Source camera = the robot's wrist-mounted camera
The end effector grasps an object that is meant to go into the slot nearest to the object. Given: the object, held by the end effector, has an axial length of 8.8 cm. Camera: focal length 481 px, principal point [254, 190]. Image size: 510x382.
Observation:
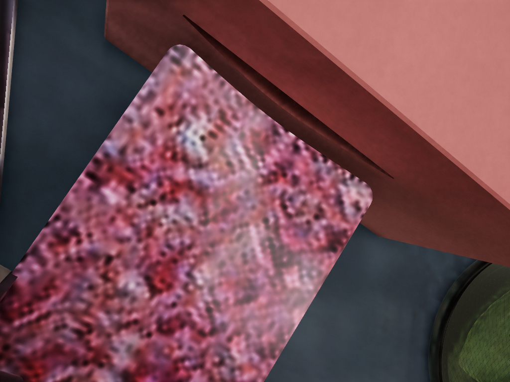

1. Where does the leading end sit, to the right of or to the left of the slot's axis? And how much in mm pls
0 mm

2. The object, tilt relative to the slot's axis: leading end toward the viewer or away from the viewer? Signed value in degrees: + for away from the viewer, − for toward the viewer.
-2

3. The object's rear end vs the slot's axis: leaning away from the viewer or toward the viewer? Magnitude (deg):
away, 2°

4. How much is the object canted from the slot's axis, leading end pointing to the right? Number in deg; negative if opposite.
0
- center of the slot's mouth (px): [289, 105]
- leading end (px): [280, 120]
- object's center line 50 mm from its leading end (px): [152, 317]
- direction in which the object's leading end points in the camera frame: [0.54, -0.84, 0.11]
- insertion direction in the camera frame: [0.53, -0.84, 0.14]
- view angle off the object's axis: 75°
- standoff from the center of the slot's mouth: 4 mm
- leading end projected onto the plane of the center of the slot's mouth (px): [289, 106]
